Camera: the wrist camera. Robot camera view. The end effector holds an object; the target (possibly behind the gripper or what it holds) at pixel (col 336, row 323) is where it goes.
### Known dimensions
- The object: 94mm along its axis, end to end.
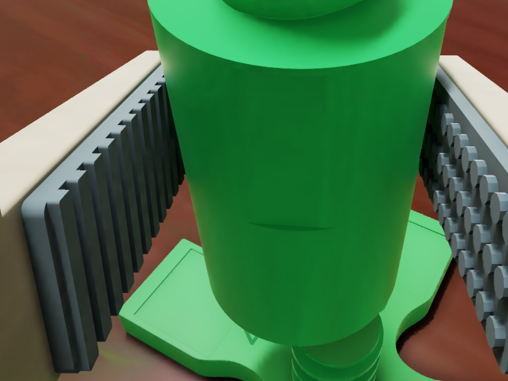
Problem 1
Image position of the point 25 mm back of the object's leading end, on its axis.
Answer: (302, 181)
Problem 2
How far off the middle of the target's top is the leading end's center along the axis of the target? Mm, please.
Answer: 24.5 mm
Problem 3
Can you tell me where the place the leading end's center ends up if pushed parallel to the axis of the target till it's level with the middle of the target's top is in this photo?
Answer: (303, 313)
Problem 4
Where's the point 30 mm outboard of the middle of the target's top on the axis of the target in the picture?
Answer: (342, 253)
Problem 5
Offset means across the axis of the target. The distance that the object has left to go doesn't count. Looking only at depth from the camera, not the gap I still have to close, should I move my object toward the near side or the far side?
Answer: Toward the near side.
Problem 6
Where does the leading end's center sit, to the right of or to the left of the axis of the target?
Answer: Left
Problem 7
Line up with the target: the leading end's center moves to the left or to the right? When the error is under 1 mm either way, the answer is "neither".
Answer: Right
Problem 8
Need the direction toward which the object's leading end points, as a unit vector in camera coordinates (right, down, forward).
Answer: [-0.02, 0.71, 0.71]
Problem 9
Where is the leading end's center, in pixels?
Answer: (303, 257)
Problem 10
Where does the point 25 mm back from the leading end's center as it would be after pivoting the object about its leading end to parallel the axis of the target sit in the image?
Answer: (303, 181)
